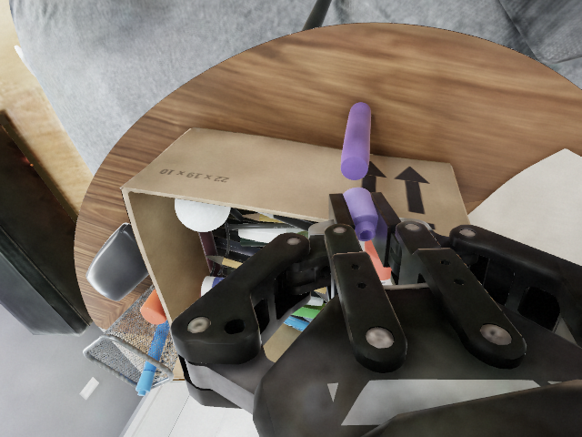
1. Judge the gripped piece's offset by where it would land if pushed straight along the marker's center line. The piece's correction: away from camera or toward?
Toward the camera.
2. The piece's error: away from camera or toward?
Away from the camera.
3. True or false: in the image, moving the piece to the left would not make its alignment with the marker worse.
True
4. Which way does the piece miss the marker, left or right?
right
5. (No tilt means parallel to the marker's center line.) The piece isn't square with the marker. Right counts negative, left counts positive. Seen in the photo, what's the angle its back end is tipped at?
-15°
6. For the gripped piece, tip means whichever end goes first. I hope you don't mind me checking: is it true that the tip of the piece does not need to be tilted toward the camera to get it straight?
Yes
